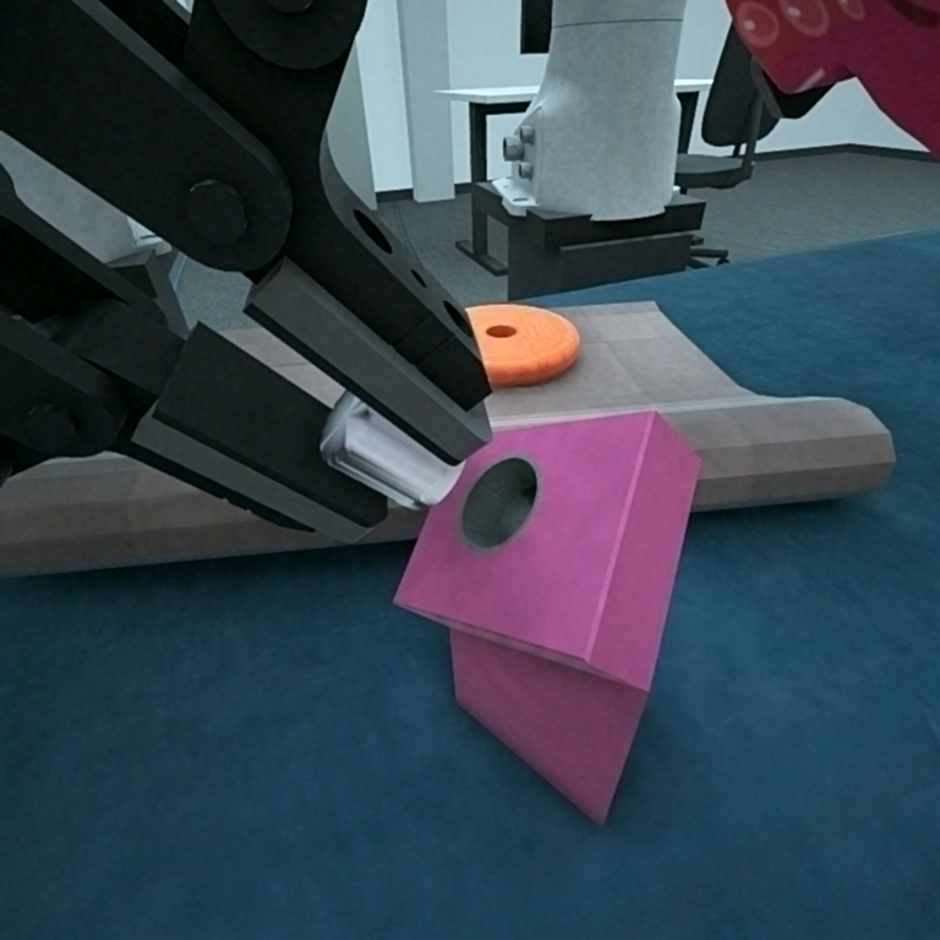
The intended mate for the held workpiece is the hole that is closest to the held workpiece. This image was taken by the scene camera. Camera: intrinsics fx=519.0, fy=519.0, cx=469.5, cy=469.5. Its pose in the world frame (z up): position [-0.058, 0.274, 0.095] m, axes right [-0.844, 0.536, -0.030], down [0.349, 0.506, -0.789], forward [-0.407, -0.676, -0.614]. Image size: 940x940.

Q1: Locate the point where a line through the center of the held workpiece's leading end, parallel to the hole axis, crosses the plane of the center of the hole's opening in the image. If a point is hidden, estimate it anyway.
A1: x=498, y=507
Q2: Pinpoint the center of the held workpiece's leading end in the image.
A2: x=433, y=464
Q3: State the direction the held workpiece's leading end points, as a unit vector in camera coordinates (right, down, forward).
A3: [0.70, 0.41, 0.59]
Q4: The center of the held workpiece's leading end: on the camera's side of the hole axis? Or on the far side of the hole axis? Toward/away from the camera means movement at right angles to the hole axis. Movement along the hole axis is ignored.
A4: Camera's side
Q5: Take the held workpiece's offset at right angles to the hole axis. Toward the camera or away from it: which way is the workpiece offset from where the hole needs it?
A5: Toward
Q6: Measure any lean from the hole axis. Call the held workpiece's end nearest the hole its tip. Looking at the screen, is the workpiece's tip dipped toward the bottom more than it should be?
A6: No
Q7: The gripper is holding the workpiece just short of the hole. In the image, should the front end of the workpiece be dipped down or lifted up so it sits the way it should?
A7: down
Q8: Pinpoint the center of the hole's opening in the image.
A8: x=497, y=501
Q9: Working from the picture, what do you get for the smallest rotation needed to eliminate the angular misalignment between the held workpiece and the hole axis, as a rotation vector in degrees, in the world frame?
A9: [2, -3, -2]
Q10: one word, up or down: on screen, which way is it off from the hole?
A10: down
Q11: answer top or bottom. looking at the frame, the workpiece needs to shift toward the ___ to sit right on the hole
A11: top
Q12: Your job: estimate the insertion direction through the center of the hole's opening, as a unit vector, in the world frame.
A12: [-0.64, 0.23, -0.73]
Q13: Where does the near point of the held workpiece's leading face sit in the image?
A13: x=456, y=480
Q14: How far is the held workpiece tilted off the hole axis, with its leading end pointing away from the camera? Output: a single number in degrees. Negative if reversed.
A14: 3
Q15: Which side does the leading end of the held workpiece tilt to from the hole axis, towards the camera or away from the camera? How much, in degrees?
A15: Away, 3°
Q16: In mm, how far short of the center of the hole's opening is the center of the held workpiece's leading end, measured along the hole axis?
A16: 17.3 mm
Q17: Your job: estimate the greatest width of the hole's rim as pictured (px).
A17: 100 px
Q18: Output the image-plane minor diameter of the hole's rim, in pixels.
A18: 61 px
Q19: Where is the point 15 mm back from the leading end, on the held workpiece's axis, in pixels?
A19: x=362, y=425
